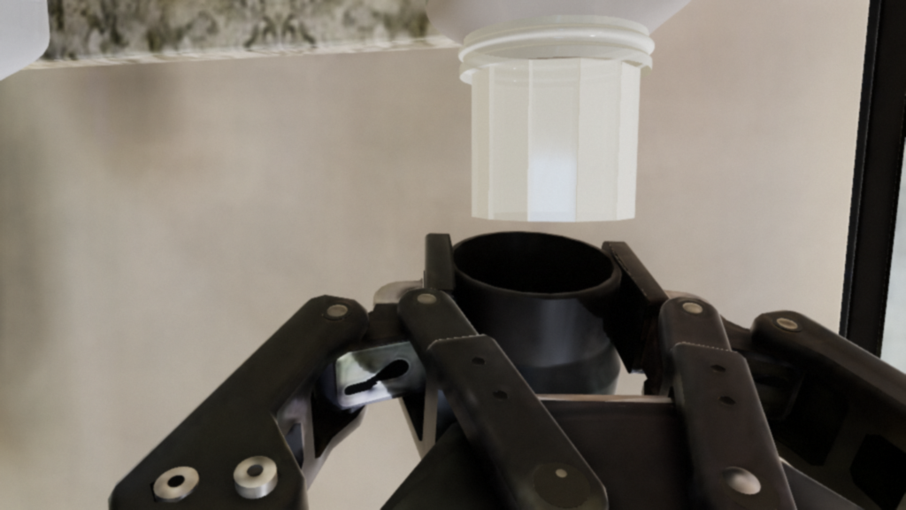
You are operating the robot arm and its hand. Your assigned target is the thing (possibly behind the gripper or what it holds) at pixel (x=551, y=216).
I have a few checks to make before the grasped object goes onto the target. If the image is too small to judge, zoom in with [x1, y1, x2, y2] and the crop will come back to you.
[310, 120, 660, 470]
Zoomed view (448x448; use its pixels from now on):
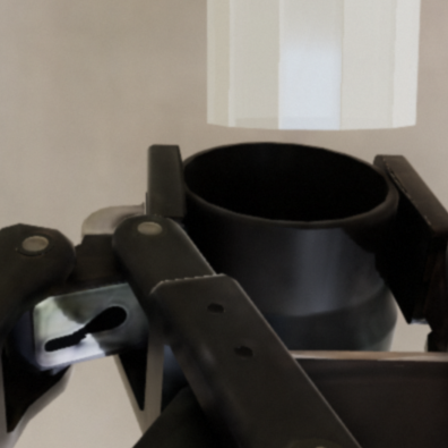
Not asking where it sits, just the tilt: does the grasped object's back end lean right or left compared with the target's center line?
left
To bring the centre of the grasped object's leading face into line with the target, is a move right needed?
yes
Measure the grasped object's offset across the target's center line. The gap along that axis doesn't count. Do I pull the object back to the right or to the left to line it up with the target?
right
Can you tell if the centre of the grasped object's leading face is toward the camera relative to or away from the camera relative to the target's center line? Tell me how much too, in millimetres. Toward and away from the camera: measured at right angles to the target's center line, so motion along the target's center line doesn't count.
Hard to tell from this view: somewhere between 2.0 mm toward and 13.0 mm away. I'd look again from closer, or from another side.
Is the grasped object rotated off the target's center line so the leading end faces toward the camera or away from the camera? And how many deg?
14° toward
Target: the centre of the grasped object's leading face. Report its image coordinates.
(284, 177)
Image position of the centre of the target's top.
(309, 122)
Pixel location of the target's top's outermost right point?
(414, 124)
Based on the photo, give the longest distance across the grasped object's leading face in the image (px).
227
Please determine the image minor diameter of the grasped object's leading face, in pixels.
84
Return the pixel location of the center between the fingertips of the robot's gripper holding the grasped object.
(272, 183)
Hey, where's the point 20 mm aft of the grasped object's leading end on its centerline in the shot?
(277, 261)
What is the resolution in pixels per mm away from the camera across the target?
0.3
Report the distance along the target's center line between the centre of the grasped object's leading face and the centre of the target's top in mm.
11.6 mm
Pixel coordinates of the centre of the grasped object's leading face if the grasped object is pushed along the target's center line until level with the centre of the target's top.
(285, 121)
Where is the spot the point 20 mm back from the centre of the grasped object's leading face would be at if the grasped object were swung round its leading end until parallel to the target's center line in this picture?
(282, 269)
